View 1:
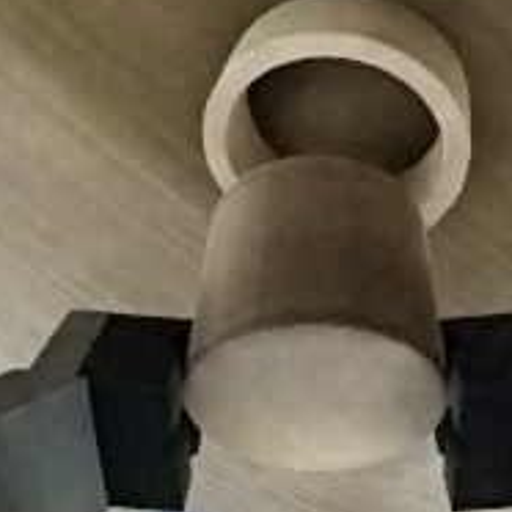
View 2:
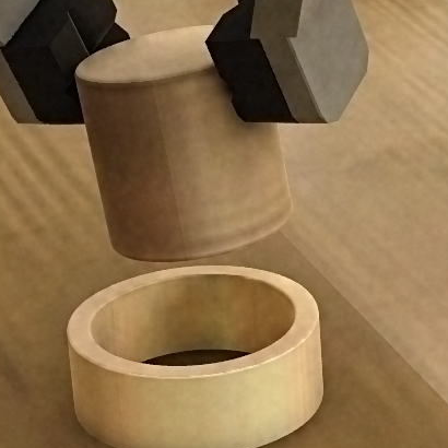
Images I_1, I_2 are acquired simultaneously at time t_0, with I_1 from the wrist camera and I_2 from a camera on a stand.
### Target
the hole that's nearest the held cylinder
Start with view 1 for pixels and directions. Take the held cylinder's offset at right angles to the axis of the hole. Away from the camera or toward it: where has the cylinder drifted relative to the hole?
Away from it

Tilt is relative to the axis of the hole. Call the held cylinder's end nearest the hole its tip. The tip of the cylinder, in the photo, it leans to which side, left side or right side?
left
